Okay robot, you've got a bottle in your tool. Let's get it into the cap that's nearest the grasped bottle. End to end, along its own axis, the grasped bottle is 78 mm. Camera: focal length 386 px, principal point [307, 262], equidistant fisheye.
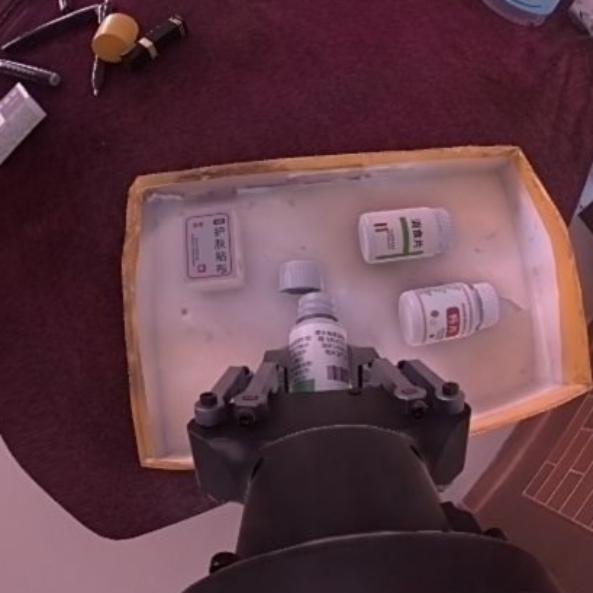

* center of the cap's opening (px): [301, 290]
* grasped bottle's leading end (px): [316, 301]
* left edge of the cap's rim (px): [281, 291]
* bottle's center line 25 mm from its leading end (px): [317, 337]
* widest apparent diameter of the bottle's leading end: 34 px
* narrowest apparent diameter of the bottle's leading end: 18 px
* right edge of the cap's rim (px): [321, 290]
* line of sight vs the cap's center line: 80°
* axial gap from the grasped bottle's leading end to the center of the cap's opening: 8.1 mm
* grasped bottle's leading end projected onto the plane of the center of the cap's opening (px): [315, 288]
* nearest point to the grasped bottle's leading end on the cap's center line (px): [301, 303]
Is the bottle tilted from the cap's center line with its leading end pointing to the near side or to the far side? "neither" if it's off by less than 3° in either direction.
far side
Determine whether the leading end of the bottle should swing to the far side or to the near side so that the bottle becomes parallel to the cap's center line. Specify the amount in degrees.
24° to the near side
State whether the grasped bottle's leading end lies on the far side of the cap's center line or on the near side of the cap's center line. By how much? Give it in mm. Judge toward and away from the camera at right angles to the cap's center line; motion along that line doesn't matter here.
Unclear from this view: probably between 17.0 mm to the near side and 6.0 mm to the far side. I'd look again from closer, or from another side.
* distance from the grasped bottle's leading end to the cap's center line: 11.0 mm
